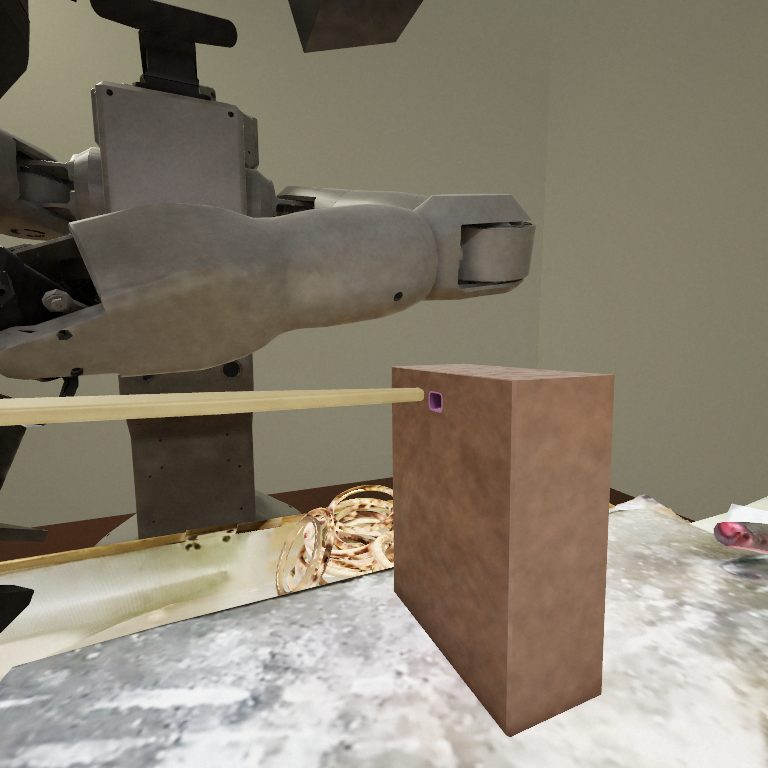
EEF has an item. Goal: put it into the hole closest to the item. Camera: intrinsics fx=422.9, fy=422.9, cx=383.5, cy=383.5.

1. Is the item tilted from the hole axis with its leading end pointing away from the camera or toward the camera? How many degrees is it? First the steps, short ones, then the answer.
If it were straight, the item would be seen about 62° from end-on
It's seen about 62° from end-on
Its rear end leans 62 - 62 = 0°
So: 0°
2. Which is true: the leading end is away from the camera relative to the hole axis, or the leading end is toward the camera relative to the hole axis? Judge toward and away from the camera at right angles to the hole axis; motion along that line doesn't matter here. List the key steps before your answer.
Leading end at [421, 394], hole at [435, 401]
Gap along the axis ≈ 5.8 mm
Pushed straight in, it lands at [443, 392]
Its miss has a component of 9.1 px toward the camera
Scale that way ≈ 2.18 px/mm
Offset = 9.1 / 2.18 = 4.2 mm
So: toward
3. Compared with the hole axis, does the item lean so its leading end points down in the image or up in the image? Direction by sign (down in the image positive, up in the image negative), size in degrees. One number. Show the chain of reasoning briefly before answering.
Leading end at [421, 394]
50 mm back along its center line: [172, 404]
If it were straight, that would be at [172, 410]
The difference has a component of 6.1 px up in the image
At about 5.63 px/mm, that's 6.1 / 5.63 = 1.1 mm
Its rear end leans asin(1.1 / 50) = 1° that way, so its leading end points down in the image
So: 1
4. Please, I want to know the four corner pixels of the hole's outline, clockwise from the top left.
[429, 392], [441, 394], [441, 411], [429, 408]
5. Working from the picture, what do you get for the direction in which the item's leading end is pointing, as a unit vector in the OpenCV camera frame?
[0.92, -0.03, 0.39]
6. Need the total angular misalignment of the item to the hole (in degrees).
1°
